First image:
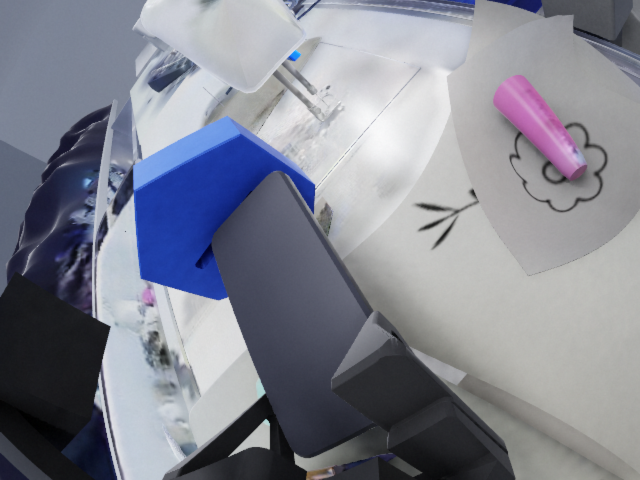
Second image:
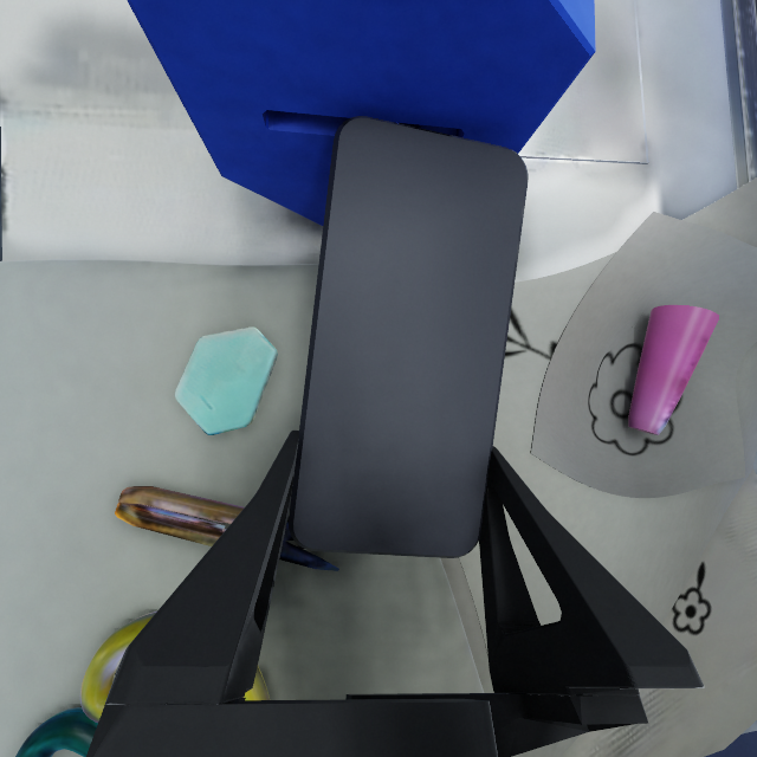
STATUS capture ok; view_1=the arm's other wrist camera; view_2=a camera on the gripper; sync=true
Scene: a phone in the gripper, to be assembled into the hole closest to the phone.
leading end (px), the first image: [243, 204]
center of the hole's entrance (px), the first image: [225, 231]
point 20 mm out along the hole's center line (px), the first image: [233, 249]
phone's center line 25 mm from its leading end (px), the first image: [255, 230]
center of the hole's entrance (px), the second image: [366, 129]
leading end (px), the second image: [436, 136]
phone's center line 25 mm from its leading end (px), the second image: [428, 203]
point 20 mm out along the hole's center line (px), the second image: [366, 180]
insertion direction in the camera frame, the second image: [0.00, -1.00, 0.04]
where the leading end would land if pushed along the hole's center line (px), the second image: [436, 127]
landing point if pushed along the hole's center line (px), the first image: [242, 202]

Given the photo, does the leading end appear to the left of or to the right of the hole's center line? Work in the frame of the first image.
right

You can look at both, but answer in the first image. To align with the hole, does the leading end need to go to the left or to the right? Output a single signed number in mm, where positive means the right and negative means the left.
-20

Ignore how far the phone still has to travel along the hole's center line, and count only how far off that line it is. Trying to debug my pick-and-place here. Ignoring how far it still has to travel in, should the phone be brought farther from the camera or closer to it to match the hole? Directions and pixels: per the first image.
Farther

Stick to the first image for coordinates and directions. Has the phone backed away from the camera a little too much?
No

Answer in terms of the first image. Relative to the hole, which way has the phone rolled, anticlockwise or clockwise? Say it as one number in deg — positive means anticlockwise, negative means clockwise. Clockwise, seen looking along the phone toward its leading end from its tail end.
-1

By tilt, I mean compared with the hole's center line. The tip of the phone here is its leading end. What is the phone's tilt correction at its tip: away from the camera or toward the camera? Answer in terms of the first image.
The tip needs 7° away from the camera.

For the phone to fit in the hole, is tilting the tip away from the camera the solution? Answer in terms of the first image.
Yes
